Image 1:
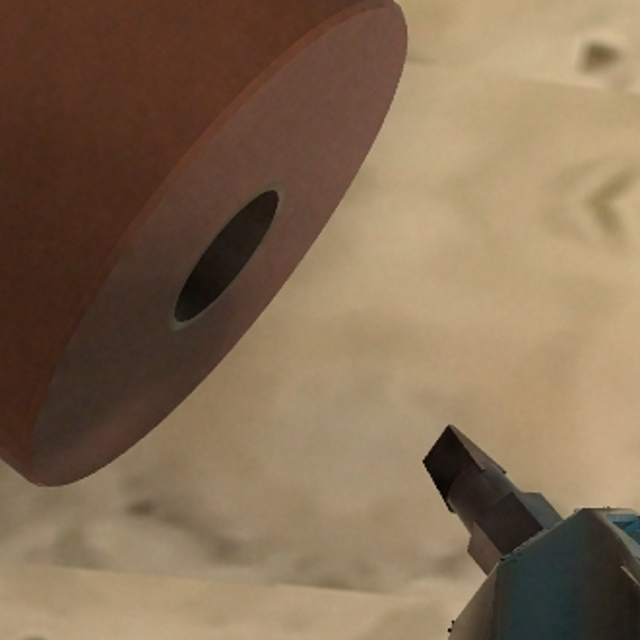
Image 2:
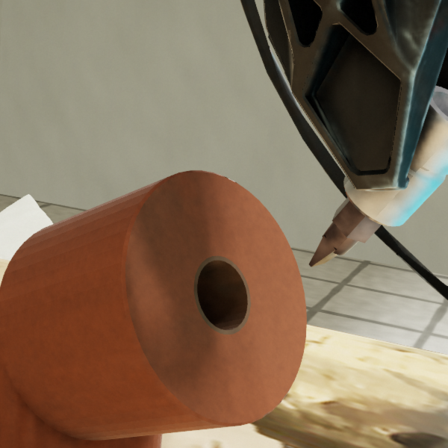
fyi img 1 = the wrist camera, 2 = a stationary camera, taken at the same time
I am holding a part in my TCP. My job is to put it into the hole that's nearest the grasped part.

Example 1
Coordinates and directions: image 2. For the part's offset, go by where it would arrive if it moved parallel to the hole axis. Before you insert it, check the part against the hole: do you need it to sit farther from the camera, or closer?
Farther

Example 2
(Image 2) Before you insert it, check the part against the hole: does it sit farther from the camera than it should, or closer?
Closer

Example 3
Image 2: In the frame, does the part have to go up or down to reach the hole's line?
It has to go down in the frame.

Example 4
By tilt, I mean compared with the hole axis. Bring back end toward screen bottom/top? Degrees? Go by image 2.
Toward screen bottom, 29°

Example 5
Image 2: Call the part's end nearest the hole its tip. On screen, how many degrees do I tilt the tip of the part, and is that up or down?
29°, up

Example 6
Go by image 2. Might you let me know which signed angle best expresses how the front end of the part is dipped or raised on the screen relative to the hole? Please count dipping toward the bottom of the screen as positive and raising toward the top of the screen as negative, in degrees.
+29°
